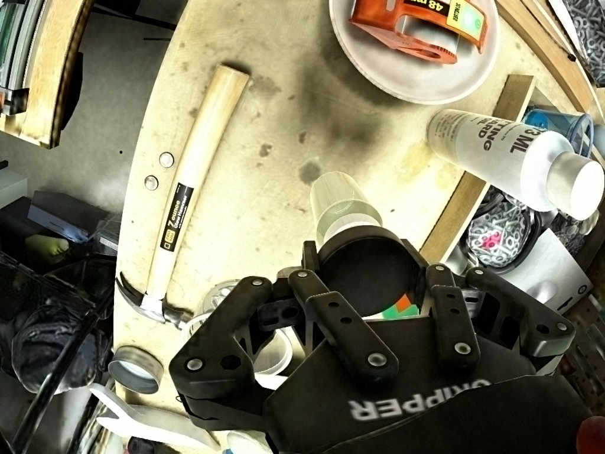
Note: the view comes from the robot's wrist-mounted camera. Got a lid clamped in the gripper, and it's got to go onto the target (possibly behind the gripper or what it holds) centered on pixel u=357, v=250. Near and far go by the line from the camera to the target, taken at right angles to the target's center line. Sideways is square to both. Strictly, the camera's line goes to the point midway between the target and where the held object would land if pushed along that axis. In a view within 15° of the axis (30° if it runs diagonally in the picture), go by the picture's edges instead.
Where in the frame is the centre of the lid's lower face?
(361, 268)
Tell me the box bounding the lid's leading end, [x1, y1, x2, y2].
[312, 224, 406, 304]
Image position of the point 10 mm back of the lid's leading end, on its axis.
(365, 279)
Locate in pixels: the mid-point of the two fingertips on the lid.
(353, 253)
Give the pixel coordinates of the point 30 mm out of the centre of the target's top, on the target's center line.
(369, 278)
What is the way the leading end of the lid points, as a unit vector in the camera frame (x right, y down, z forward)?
[-0.05, -0.45, 0.89]
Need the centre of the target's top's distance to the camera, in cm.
18.6 cm
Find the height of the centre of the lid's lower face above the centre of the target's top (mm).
33.0 mm
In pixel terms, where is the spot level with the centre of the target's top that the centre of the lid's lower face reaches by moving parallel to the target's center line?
(349, 238)
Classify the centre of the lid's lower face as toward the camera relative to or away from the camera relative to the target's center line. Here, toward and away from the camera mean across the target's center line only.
Toward
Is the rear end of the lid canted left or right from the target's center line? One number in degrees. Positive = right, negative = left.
0
